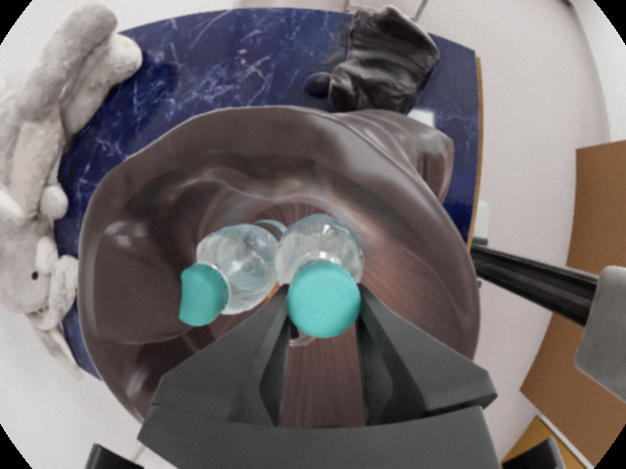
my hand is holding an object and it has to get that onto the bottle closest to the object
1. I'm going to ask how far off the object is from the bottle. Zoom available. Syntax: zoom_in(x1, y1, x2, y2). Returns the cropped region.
zoom_in(260, 200, 400, 340)
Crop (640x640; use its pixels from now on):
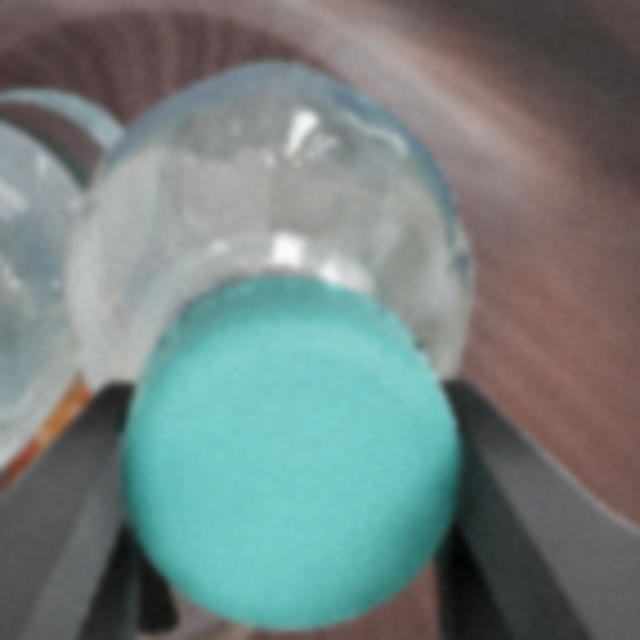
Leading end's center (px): (287, 428)
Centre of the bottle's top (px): (265, 372)
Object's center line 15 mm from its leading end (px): (291, 480)
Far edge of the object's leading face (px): (287, 568)
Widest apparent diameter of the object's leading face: 311 px
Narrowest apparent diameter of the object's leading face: 291 px
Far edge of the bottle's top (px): (265, 503)
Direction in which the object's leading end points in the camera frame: [0.01, -0.08, 1.00]
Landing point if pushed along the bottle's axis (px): (286, 385)
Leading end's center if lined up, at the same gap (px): (264, 413)
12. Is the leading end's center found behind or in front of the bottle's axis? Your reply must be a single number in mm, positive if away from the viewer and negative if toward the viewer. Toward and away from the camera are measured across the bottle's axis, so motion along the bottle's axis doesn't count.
1.5
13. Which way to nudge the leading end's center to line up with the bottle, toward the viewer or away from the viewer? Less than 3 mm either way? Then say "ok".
ok
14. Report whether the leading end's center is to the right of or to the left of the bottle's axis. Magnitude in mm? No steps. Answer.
Right, 2.3 mm
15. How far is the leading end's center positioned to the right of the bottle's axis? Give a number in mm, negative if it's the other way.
2.3
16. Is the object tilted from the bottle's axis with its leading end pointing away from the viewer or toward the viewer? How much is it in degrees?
Away, 1°
